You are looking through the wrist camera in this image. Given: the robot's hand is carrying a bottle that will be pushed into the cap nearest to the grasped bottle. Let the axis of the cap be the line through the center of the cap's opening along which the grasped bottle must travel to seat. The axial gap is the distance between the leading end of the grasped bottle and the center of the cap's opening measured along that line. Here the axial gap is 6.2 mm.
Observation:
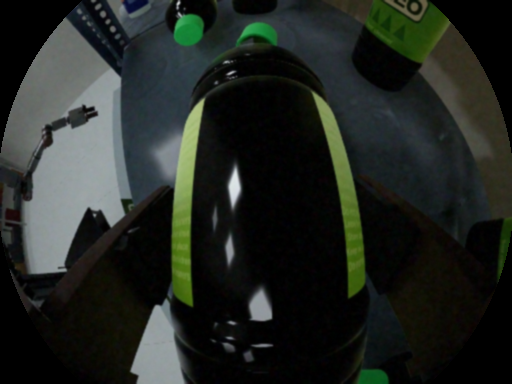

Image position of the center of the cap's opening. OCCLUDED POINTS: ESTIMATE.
[255, 49]
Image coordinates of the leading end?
[254, 52]
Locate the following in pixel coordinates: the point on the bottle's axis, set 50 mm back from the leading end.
[257, 94]
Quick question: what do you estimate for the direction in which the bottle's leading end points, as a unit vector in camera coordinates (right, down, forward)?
[-0.04, -0.95, 0.30]
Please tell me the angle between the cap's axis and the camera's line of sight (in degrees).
33°
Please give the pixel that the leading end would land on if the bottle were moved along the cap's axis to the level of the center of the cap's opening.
[255, 48]
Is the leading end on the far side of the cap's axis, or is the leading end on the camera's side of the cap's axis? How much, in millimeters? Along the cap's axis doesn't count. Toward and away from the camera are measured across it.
camera's side, 1.4 mm
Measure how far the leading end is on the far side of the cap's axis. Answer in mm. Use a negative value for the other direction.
-1.4
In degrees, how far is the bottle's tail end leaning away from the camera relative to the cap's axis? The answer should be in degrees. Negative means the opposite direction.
-7
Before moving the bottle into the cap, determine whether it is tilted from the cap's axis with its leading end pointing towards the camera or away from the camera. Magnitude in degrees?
away, 7°
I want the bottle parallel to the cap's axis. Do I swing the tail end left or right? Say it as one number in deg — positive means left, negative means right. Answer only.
9
